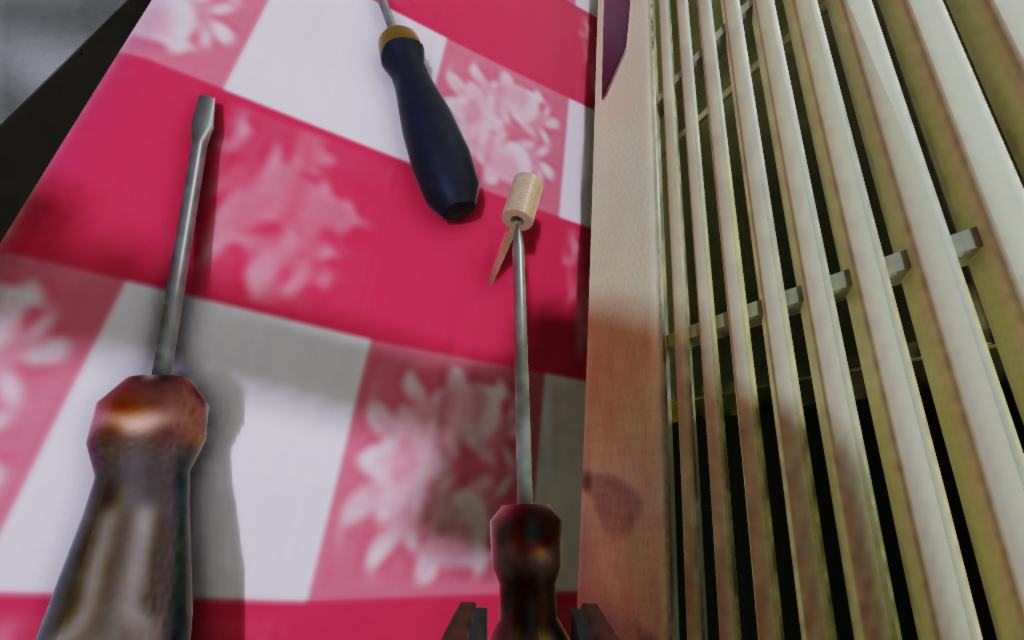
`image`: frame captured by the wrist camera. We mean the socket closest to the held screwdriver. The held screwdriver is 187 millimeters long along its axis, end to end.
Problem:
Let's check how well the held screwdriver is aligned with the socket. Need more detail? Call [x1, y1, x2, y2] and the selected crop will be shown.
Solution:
[460, 190, 560, 290]
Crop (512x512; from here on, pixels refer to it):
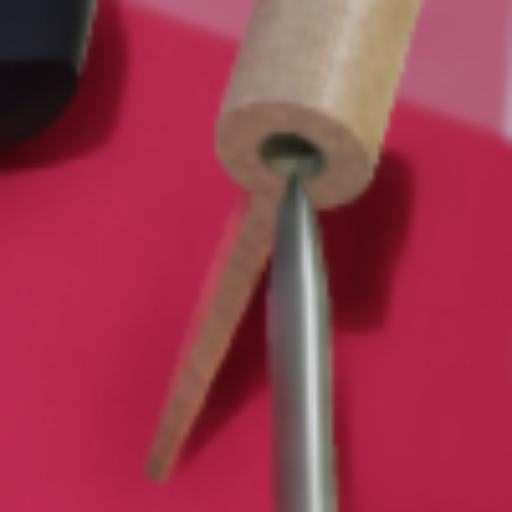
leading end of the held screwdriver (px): (294, 174)
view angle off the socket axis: 53°
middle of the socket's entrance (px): (292, 156)
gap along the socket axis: 0.2 mm
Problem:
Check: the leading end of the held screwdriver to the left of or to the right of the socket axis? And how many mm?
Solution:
right, 0.6 mm
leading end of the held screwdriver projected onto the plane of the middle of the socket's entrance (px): (295, 172)
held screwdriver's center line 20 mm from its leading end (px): (300, 390)
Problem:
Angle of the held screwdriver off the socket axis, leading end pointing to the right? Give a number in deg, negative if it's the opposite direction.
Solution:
-14
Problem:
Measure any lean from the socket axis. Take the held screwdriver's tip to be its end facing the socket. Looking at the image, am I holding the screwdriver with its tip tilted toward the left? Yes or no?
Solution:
Yes
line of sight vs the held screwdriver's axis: 52°
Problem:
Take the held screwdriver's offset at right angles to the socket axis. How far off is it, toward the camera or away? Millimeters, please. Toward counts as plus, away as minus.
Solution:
-1.8 mm
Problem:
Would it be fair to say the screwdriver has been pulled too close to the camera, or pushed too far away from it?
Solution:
pushed
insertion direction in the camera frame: [0.24, -0.88, 0.42]
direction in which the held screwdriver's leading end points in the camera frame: [-0.02, -0.90, 0.43]
